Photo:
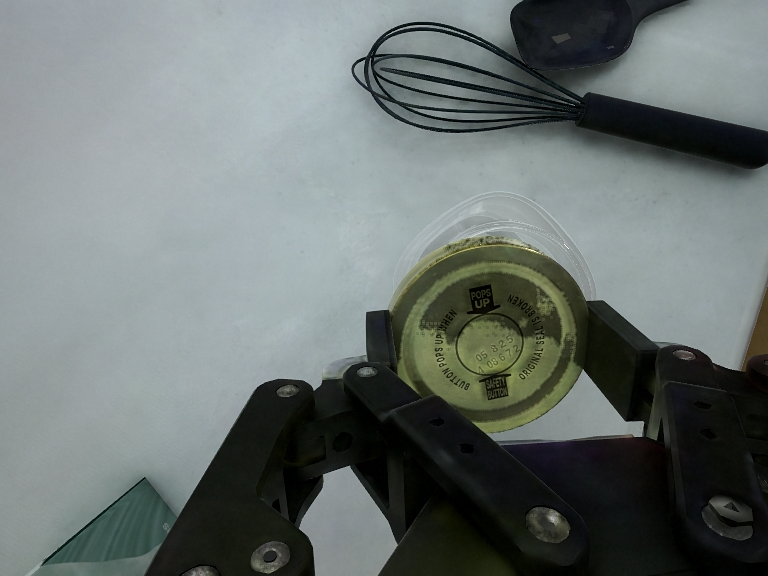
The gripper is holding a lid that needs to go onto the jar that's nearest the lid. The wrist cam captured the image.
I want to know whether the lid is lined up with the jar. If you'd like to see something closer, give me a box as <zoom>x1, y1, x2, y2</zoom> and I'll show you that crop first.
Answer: <zoom>270, 120, 650, 500</zoom>
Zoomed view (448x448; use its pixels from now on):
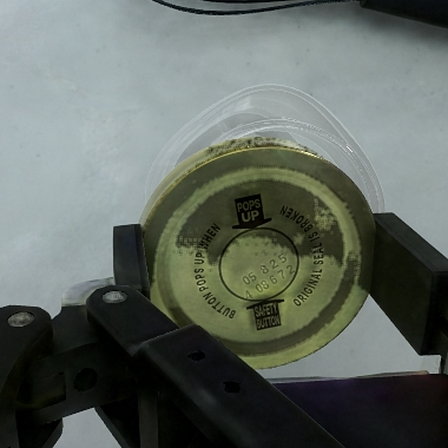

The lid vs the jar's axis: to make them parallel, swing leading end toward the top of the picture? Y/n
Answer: no

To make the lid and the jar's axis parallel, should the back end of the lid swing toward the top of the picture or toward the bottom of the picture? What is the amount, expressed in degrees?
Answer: up, 12 deg

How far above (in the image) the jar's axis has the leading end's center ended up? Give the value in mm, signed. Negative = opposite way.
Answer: -7.0

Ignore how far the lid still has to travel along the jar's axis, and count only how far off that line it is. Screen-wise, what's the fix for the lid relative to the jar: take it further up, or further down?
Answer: Take it further up on the screen.

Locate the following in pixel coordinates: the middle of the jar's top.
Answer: [280, 218]

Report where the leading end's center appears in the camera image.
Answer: [249, 250]

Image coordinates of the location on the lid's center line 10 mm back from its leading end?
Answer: [257, 264]

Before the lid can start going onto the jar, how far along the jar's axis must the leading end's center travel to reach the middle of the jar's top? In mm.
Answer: Can't tell exactly from nearly end-on: roughly 3 to 23 mm. A side view would help.

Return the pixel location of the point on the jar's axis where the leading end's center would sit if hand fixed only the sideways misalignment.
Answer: [288, 225]

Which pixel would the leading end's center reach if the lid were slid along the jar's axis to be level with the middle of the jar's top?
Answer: [244, 240]
